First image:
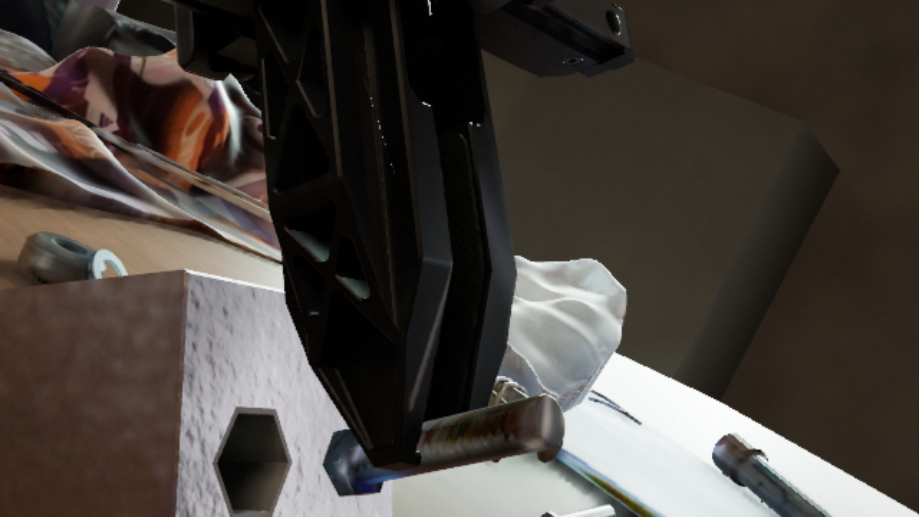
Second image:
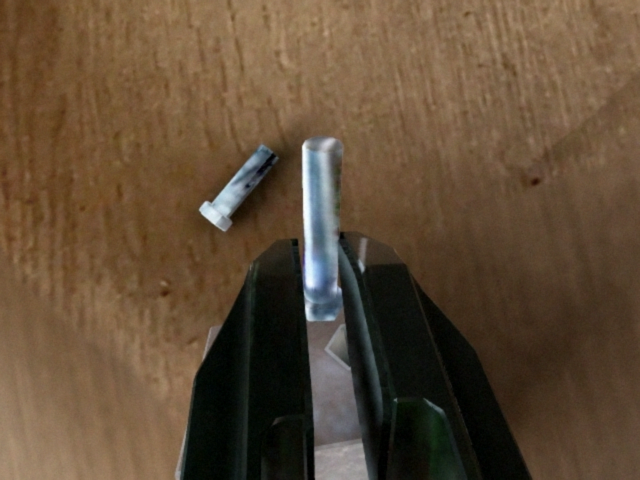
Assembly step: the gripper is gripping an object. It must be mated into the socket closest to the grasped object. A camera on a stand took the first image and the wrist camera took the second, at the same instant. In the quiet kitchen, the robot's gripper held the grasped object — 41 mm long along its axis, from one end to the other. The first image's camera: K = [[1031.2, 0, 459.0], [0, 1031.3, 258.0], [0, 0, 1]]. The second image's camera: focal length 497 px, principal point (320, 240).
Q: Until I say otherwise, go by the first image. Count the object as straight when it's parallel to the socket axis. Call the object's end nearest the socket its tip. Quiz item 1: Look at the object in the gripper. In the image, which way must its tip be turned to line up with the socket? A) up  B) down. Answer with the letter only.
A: A
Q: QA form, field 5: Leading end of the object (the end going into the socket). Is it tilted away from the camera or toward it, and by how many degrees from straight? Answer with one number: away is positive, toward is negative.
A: 11°
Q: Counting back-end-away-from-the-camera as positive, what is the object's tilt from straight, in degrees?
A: -11 degrees
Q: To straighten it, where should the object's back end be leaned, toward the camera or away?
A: It should be leaned away from the camera.
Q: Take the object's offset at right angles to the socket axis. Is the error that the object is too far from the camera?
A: Yes
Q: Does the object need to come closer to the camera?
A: Yes.
